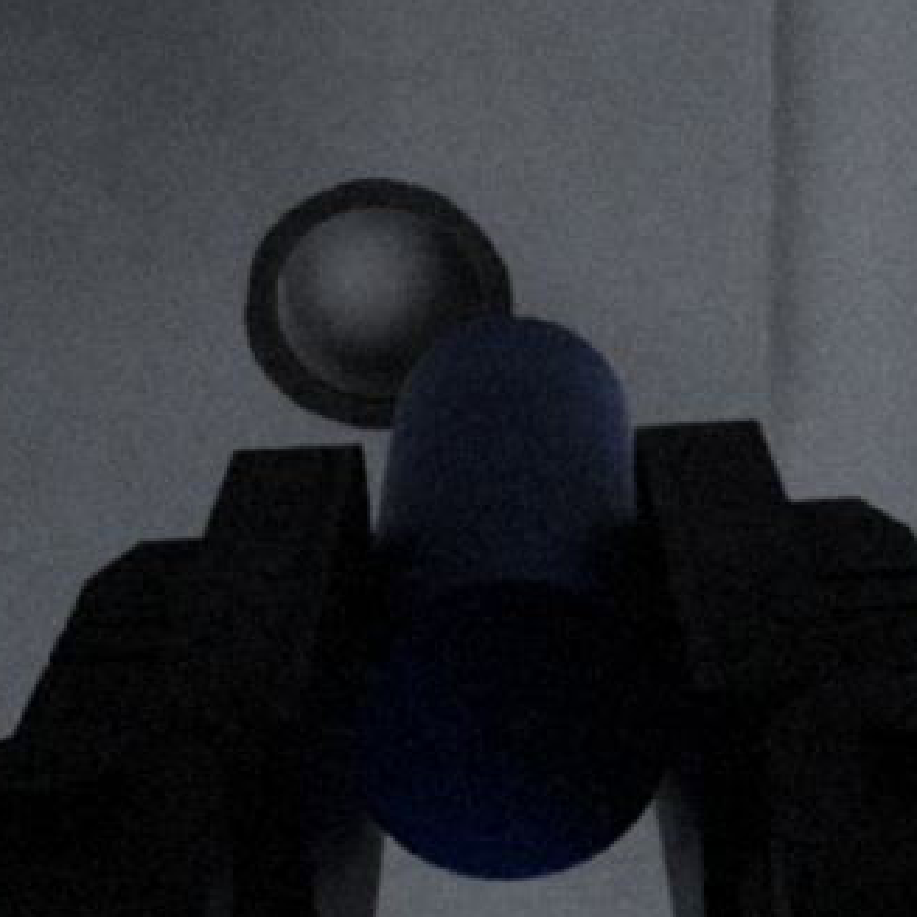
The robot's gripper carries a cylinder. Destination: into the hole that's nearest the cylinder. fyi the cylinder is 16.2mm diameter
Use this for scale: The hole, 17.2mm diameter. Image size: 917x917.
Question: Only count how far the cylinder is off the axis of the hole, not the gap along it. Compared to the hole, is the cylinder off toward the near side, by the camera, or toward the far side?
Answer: Toward the near side, 3.3 mm.
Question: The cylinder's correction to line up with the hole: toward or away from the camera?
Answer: Away
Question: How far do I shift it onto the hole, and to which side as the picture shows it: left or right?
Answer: 10.6 mm to the left
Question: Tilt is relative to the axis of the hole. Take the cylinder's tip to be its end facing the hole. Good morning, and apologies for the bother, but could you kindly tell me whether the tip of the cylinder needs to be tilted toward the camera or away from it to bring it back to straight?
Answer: Toward
